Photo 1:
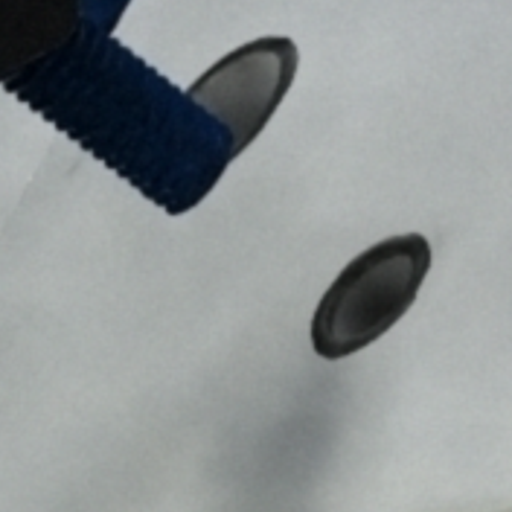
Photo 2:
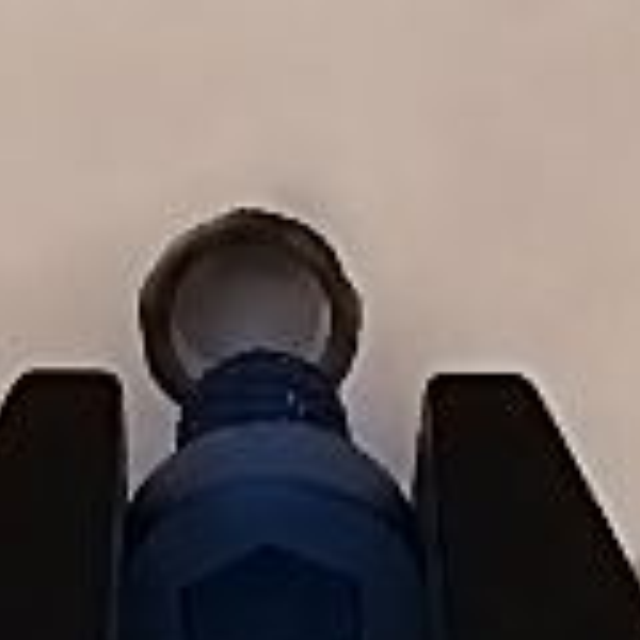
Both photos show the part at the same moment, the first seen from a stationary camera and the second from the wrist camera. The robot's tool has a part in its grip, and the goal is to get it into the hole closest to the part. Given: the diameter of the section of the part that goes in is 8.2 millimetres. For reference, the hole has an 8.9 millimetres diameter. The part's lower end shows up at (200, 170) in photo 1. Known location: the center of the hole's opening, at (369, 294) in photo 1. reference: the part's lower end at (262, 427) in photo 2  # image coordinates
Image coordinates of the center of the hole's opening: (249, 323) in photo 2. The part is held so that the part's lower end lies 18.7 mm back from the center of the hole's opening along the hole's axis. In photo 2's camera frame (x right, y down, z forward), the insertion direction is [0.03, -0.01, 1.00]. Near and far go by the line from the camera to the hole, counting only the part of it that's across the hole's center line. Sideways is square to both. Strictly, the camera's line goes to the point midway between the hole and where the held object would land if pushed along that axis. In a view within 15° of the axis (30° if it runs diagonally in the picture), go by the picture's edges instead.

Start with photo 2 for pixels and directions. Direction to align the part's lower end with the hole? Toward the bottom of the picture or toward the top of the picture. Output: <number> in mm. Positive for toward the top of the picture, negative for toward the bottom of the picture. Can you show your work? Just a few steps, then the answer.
Leading end at (262, 427), hole at (249, 323)
Gap along the axis ≈ 18.7 mm
Pushed straight in, it lands at (258, 362)
Its miss has a component of 38.6 px toward the bottom of the picture
Scale that way ≈ 17.66 px/mm
Offset = 38.6 / 17.66 = 2.2 mm
Answer: +2.2

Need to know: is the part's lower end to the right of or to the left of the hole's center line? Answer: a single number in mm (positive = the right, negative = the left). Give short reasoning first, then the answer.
Leading end at (262, 427), hole at (249, 323)
Gap along the axis ≈ 18.7 mm
Pushed straight in, it lands at (258, 362)
Its miss has a component of 9.4 px to the right
Scale that way ≈ 17.97 px/mm
Offset = 9.4 / 17.97 = 0.5 mm
Answer: +0.5

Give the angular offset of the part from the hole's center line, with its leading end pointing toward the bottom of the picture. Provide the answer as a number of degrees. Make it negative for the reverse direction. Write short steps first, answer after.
Leading end at (262, 427)
20 mm back along its center line: (268, 566)
If it were straight, that would be at (268, 523)
The difference has a component of 43.9 px toward the bottom of the picture
At about 23.4 px/mm, that's 43.9 / 23.4 = 1.9 mm
Its rear end leans asin(1.9 / 20) = 5° that way, so its leading end points toward the top of the picture
Answer: -5
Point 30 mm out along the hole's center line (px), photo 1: (117, 53)
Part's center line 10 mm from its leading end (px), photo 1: (104, 97)
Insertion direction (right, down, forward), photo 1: [0.66, 0.63, 0.40]
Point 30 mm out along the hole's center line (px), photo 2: (254, 429)
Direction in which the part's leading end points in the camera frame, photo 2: [0.03, -0.11, 0.99]
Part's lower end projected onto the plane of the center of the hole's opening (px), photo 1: (353, 315)
